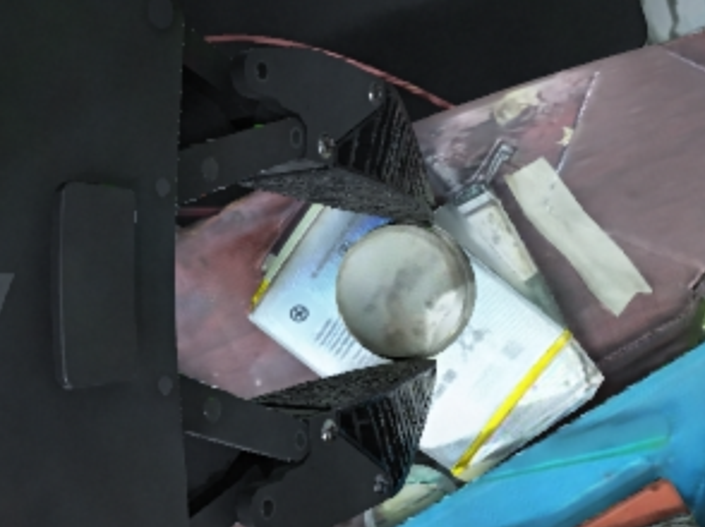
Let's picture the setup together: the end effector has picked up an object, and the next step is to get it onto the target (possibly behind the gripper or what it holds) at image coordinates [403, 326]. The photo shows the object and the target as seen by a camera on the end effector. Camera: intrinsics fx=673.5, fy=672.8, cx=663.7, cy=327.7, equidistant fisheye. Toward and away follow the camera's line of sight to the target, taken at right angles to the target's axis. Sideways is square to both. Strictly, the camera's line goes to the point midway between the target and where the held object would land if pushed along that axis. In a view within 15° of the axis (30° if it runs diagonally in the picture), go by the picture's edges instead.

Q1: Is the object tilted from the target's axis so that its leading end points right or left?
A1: right

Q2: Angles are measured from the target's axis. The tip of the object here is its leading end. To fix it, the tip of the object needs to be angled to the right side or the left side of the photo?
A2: It needs to be angled to the left side.

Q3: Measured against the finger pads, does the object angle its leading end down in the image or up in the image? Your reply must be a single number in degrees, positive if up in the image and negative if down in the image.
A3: 0

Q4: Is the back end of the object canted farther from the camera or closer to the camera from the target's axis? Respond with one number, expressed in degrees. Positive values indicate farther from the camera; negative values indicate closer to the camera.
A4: -12

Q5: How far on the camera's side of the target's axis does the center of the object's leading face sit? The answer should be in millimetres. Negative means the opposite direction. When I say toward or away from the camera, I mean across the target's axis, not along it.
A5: 15.6

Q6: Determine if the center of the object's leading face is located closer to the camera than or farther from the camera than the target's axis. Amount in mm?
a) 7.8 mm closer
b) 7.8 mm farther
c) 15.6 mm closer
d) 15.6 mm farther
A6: c

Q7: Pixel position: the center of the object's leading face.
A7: [409, 290]

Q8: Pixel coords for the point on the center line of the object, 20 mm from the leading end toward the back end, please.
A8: [400, 290]

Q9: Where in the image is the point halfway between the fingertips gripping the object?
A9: [424, 289]

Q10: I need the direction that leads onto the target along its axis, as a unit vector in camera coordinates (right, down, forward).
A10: [-0.23, -0.28, 0.93]

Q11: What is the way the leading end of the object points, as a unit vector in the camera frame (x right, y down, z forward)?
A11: [-0.25, -0.05, 0.97]

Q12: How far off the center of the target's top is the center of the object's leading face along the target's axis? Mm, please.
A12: Can't tell exactly from this far: roughly 0 to 18 mm. A closer look would settle it.

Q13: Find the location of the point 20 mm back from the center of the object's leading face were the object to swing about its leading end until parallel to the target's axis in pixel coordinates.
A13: [400, 307]

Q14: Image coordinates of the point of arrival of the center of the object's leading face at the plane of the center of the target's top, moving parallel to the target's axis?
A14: [414, 281]

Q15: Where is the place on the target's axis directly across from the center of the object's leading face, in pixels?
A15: [397, 338]

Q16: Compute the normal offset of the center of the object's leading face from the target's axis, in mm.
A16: 16.0 mm
